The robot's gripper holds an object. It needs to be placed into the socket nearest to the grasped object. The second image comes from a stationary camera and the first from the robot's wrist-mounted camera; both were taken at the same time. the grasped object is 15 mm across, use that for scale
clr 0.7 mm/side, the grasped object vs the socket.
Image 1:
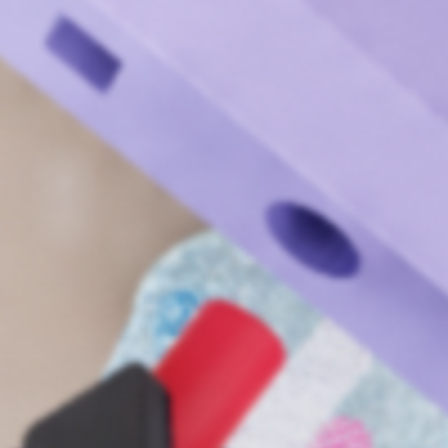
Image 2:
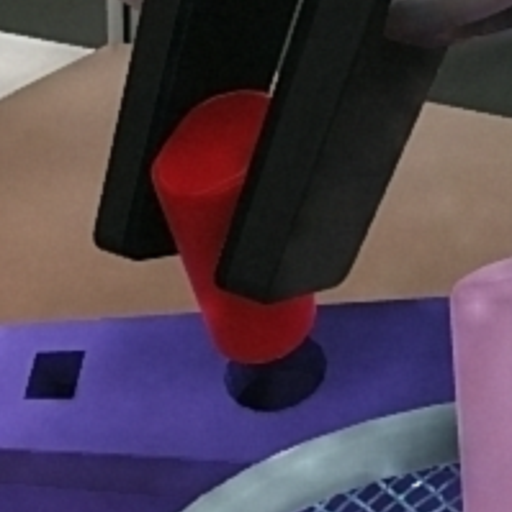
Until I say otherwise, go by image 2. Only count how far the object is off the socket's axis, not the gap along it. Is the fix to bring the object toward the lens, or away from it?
Away from the lens, 1.6 mm.
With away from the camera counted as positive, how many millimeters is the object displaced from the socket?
-1.6 mm
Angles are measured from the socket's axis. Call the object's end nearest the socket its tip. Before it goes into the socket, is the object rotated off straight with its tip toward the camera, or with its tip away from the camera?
It's rotated with its tip away from the camera.
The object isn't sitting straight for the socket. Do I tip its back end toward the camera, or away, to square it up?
Away
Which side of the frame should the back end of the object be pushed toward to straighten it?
Right
